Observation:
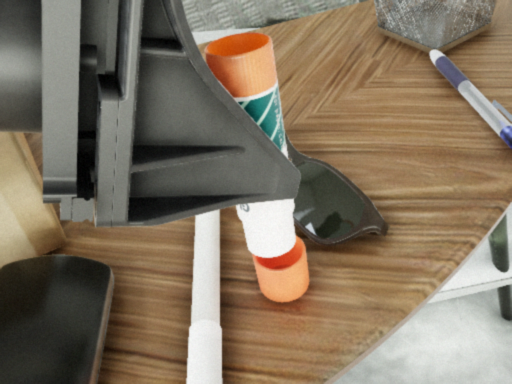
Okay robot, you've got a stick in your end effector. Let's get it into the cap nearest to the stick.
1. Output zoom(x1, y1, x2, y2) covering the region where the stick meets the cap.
zoom(120, 20, 400, 300)
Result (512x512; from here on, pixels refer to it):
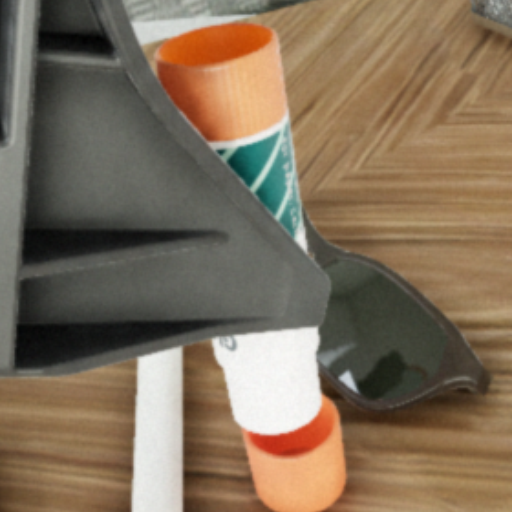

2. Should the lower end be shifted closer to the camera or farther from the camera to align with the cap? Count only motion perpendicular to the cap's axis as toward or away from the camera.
farther

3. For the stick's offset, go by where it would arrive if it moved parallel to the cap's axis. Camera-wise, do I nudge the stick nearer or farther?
farther

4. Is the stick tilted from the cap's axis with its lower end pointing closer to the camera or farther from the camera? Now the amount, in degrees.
7° closer

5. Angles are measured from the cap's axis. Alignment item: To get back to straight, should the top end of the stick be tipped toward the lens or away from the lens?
The top end should be tipped 7° toward the lens.

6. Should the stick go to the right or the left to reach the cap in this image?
The right

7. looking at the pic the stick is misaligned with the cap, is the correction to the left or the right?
to the right
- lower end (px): (277, 404)
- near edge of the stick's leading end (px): (282, 433)
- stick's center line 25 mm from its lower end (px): (263, 326)
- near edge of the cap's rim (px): (296, 455)
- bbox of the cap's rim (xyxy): [246, 390, 334, 456]
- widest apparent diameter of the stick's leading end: 89 px
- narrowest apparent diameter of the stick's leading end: 55 px
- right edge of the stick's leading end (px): (321, 397)
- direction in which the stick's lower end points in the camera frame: [0.15, 0.83, 0.54]
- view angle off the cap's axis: 43°
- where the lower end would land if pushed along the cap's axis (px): (282, 432)
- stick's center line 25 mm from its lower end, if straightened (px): (263, 334)
